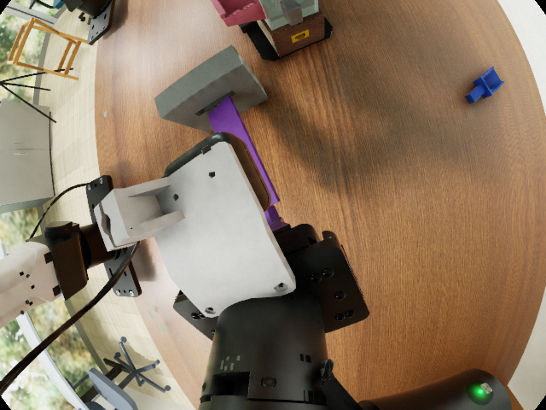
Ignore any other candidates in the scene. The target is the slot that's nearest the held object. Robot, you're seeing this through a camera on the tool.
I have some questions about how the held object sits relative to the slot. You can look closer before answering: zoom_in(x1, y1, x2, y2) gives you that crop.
zoom_in(170, 70, 270, 170)
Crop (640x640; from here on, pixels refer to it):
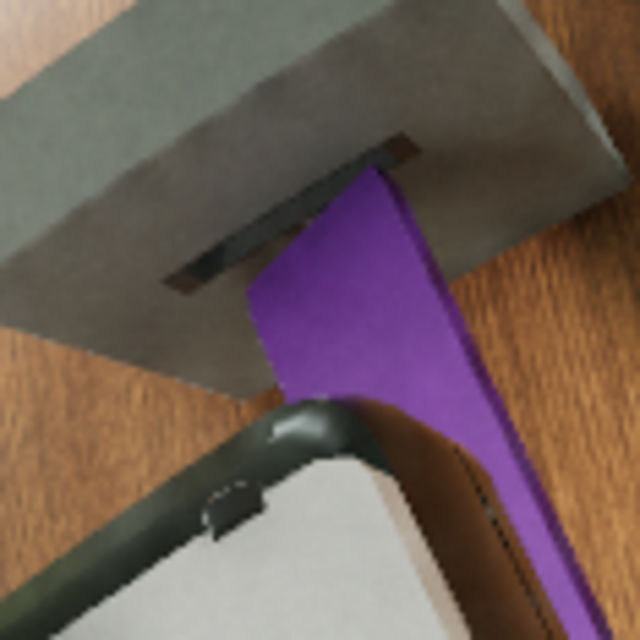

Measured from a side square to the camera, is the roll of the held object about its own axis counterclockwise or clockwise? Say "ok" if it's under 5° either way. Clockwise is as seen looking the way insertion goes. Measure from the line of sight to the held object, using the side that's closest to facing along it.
counterclockwise

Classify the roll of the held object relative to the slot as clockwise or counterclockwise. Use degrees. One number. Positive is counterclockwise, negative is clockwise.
20

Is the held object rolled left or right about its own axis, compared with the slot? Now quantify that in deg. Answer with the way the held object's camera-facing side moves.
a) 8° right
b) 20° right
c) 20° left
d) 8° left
c

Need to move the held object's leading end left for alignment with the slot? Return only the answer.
yes

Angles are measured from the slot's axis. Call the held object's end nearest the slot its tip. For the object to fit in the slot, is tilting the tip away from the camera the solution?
No

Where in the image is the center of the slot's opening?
(289, 215)

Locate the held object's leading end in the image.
(310, 226)

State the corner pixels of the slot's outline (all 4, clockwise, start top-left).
(180, 270), (381, 146), (400, 161), (205, 281)

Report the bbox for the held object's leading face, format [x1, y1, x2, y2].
[244, 160, 382, 288]

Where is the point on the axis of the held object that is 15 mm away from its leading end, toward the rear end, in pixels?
(343, 299)

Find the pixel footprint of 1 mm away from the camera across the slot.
2.7

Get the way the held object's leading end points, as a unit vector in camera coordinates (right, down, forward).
[-0.42, -0.90, 0.08]

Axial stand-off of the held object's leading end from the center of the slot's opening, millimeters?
3.5 mm

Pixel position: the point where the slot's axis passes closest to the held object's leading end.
(297, 232)

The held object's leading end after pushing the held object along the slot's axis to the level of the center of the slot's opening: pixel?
(303, 209)
